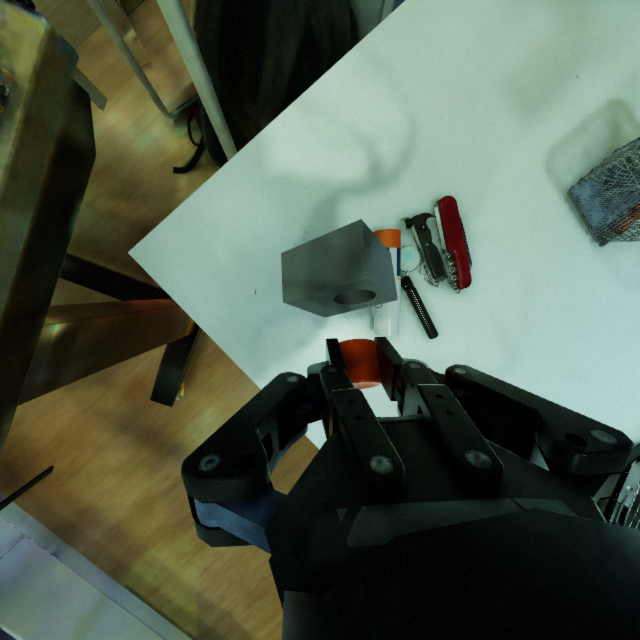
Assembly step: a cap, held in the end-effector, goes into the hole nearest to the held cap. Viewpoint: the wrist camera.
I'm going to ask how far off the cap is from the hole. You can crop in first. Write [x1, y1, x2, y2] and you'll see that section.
[280, 260, 430, 410]
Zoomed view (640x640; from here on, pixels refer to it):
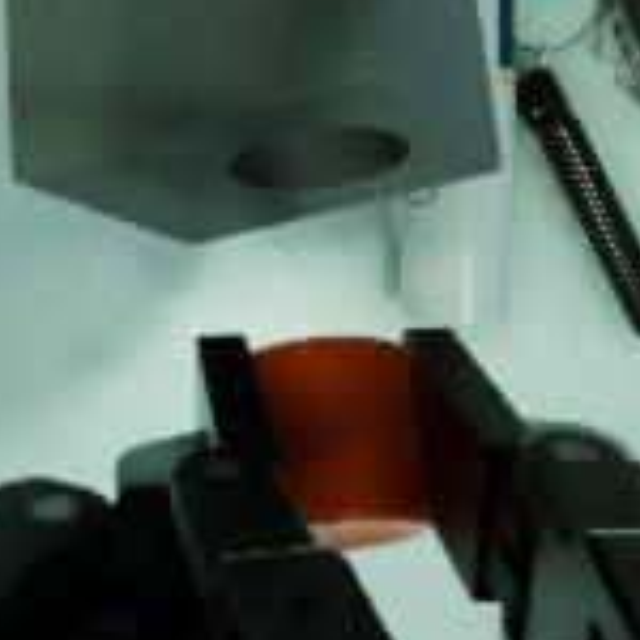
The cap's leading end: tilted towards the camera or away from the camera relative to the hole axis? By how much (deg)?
Away, 8°
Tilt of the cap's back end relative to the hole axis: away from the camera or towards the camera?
Towards
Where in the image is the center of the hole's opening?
(318, 160)
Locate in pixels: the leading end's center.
(317, 366)
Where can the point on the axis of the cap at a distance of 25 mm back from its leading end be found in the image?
(337, 536)
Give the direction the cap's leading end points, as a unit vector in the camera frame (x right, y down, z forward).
[-0.06, -0.92, 0.40]
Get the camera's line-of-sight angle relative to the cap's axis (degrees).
73°
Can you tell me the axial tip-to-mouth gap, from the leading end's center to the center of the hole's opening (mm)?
32.1 mm
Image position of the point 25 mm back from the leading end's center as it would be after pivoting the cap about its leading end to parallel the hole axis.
(335, 539)
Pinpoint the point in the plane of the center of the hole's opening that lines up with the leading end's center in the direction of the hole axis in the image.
(296, 162)
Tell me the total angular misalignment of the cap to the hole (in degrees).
8°
